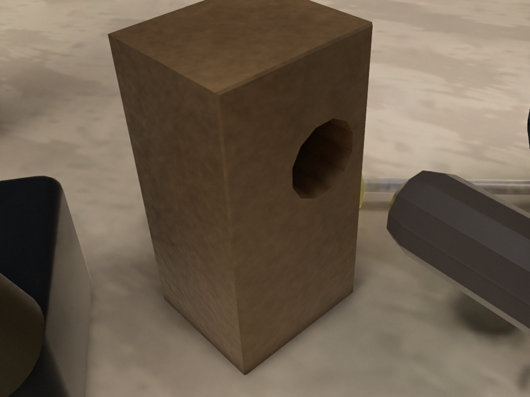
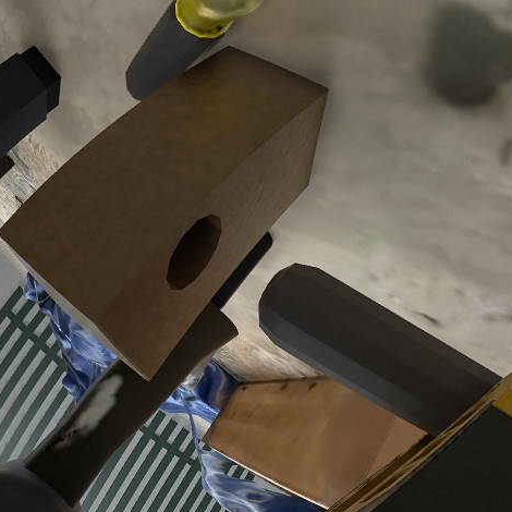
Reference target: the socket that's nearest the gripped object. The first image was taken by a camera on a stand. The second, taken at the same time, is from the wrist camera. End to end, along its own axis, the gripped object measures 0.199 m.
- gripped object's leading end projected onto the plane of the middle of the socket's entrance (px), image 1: [330, 159]
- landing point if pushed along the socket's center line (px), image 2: [197, 243]
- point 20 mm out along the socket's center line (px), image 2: [249, 288]
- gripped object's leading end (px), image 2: [269, 289]
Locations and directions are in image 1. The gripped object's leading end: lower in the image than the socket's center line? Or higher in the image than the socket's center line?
higher
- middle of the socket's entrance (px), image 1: [323, 159]
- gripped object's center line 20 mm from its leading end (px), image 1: [467, 236]
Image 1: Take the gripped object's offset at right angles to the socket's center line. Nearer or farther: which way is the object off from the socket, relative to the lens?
Farther
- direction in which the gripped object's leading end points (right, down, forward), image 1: [-0.67, -0.45, 0.59]
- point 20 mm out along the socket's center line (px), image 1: [378, 190]
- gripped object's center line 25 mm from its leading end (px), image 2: [349, 336]
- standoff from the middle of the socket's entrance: 25.7 mm
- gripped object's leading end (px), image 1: [401, 199]
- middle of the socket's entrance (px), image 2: [195, 253]
